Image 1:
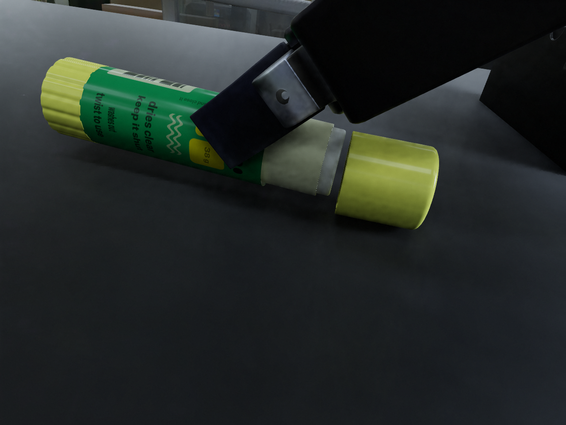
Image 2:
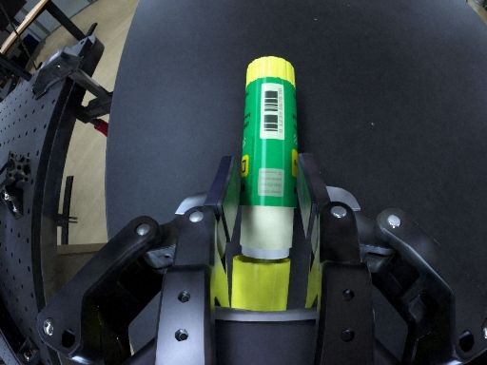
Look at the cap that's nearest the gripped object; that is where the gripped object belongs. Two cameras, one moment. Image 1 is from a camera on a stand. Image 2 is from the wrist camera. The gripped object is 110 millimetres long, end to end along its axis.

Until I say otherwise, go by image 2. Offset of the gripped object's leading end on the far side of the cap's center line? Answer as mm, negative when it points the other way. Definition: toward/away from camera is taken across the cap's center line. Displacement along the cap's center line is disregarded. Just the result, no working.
-2
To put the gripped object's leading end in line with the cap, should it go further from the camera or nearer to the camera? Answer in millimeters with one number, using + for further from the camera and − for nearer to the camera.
2
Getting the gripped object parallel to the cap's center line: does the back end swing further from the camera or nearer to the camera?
Further
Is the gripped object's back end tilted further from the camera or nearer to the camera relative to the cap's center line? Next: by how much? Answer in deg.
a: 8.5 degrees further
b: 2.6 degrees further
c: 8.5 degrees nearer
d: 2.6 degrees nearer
d
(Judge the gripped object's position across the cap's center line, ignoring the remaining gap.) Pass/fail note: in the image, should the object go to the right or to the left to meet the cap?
To the left
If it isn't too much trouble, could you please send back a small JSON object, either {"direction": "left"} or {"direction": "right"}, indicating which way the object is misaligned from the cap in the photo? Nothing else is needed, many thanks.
{"direction": "right"}
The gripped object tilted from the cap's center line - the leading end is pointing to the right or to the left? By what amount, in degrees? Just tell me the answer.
0.6 degrees left
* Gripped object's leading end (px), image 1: (337, 163)
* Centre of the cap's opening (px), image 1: (343, 172)
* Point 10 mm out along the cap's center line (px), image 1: (316, 167)
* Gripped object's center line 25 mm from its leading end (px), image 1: (272, 147)
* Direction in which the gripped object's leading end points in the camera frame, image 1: [0.96, 0.26, -0.10]
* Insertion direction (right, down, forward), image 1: [0.97, 0.21, -0.11]
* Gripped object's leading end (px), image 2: (265, 254)
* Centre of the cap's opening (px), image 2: (261, 258)
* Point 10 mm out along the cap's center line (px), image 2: (262, 240)
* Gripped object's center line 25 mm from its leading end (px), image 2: (267, 207)
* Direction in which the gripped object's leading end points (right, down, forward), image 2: [-0.05, 0.99, -0.14]
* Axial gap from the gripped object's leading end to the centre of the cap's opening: 3 mm
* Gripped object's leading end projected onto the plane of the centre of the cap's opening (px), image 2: (264, 259)
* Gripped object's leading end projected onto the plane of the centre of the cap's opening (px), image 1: (345, 165)
